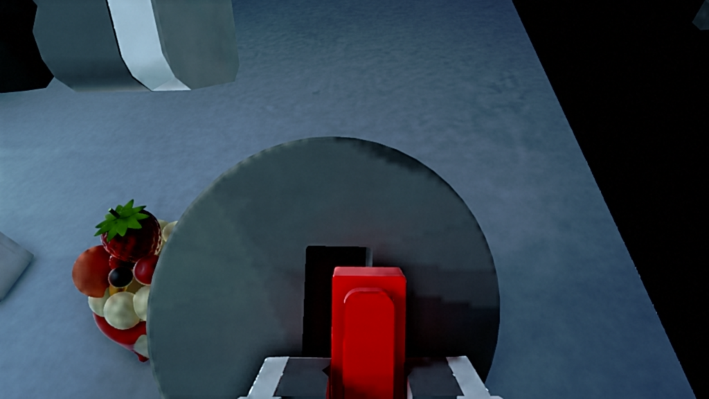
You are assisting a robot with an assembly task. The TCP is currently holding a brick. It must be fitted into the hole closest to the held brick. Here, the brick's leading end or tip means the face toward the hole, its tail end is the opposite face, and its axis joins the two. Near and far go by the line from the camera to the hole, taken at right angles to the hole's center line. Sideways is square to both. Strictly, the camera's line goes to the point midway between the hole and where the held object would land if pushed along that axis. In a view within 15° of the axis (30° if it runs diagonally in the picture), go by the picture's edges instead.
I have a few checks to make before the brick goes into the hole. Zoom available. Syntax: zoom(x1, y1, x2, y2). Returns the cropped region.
zoom(200, 109, 490, 399)
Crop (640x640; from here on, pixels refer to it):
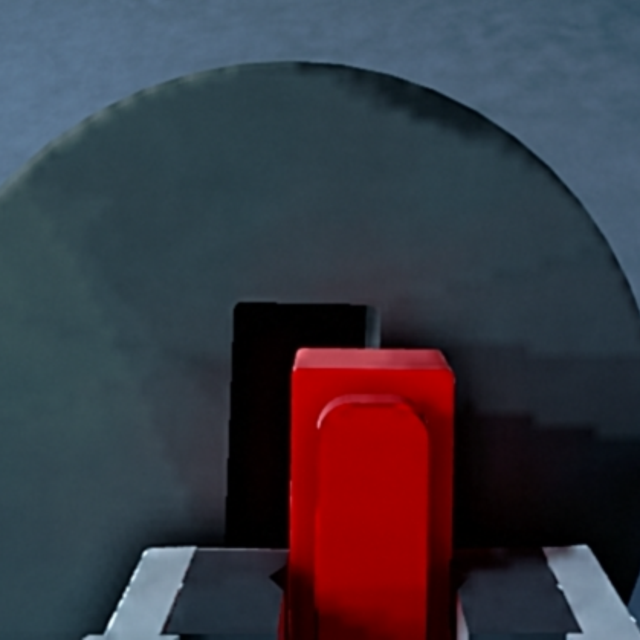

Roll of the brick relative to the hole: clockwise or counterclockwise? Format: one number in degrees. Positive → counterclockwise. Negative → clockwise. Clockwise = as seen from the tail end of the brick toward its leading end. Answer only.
1.5

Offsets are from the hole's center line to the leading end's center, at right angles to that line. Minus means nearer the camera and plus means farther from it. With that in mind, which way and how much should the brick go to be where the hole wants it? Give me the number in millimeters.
-7.2 mm

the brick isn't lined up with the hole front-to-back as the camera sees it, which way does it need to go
forward, toward the camera

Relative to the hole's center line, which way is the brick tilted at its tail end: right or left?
left

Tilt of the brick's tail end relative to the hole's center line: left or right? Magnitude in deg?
left, 10.1°

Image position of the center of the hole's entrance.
(303, 448)

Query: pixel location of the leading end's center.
(367, 492)

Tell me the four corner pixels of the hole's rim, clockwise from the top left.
(234, 302), (380, 305), (372, 593), (222, 599)

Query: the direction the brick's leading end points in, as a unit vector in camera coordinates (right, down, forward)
[0.00, 0.00, 1.00]

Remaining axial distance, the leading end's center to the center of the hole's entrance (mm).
2.7 mm

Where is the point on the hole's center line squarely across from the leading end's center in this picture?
(306, 454)

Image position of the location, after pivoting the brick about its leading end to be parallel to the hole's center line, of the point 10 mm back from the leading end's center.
(388, 522)

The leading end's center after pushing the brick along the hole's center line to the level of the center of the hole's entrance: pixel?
(362, 485)
